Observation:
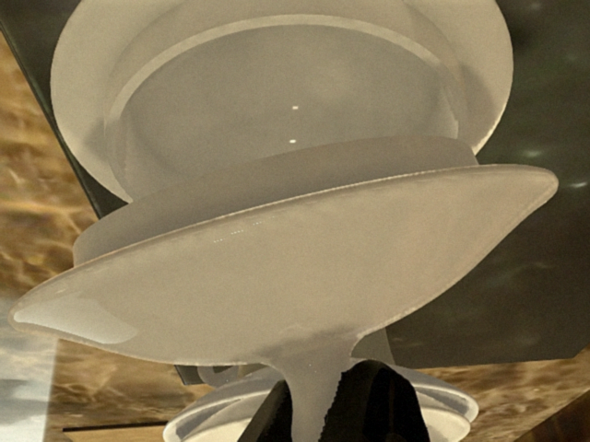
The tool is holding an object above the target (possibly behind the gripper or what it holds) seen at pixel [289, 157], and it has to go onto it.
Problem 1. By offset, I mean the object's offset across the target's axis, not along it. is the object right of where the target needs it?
no
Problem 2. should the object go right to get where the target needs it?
yes
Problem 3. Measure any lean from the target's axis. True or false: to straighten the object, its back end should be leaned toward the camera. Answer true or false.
true
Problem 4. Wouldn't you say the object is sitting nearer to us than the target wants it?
Yes
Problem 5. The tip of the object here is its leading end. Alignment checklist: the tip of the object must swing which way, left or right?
right
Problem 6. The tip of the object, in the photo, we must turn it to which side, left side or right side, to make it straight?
right
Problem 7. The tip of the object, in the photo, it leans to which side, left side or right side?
left
